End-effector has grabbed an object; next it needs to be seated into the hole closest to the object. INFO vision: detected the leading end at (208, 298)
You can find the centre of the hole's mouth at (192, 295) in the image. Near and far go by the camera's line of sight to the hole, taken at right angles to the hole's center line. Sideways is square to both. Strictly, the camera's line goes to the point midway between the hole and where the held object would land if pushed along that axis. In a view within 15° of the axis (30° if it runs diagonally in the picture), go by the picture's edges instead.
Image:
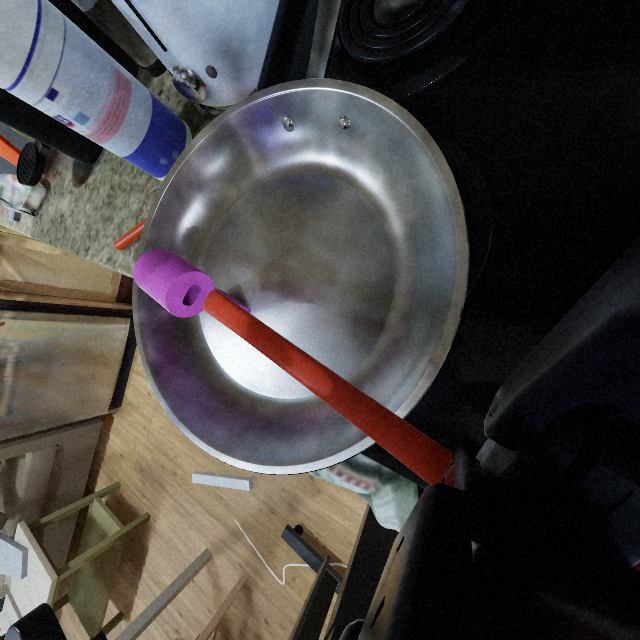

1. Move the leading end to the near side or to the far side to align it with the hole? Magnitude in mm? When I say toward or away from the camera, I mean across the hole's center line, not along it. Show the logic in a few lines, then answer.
Leading end at (208, 298), hole at (192, 295)
Gap along the axis ≈ 21.2 mm
Pushed straight in, it lands at (191, 285)
Its miss has a component of 7.2 px to the near side
Scale that way ≈ 1.12 px/mm
Offset = 7.2 / 1.12 = 6.4 mm
Answer: Far side, 6.4 mm

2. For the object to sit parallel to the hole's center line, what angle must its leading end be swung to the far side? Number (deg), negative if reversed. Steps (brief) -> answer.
If it were straight, the object would be seen about 45° from end-on
It's seen about 35° from end-on
Its tail end leans 45 - 35 = 10° to the near side, so its leading end points to the far side
Answer: -10

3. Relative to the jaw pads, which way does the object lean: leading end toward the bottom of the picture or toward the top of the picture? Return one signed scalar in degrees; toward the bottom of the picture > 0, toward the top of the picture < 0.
1

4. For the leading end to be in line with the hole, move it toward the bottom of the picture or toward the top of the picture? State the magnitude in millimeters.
Down, 5.2 mm

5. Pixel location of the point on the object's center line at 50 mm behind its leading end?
(250, 328)

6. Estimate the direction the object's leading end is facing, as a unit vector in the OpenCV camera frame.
[-0.75, -0.41, 0.52]

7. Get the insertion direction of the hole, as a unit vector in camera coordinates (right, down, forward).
[-0.79, -0.48, 0.37]
